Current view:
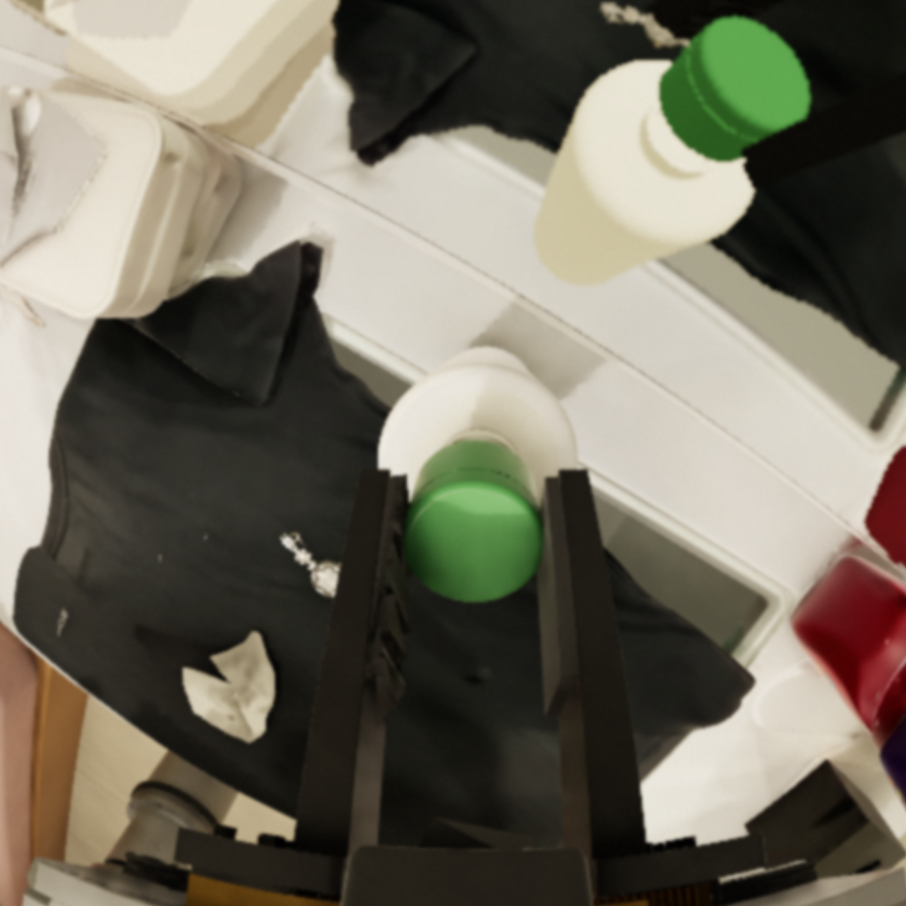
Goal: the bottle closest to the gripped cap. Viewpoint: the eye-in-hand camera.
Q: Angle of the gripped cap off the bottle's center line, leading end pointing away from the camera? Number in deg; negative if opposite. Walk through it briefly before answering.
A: Leading end at (474,496)
20 mm back along its center line: (473,535)
If it were straight, that would be at (473,521)
The difference has a component of 14.4 px farther from the camera
At about 4.1 px/mm, that's 14.4 / 4.1 = 3.5 mm
Its tail end leans asin(3.5 / 20) = 10° that way, so its leading end points closer to the camera
=> -10
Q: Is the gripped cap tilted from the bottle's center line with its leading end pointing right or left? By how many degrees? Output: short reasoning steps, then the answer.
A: Leading end at (474,496)
20 mm back along its center line: (473,535)
If it were straight, that would be at (473,521)
The difference has a component of 1.7 px right
At about 4.39 px/mm, that's 1.7 / 4.39 = 0.4 mm
Its tail end leans asin(0.4 / 20) = 1° that way, so its leading end points left
=> left, 1 deg
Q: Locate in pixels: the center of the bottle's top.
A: (477,478)
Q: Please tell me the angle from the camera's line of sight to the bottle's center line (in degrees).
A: 15 deg
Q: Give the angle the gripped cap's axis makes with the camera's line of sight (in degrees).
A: 27 deg
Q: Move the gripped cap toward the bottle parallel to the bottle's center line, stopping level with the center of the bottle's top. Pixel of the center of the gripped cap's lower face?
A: (476,477)
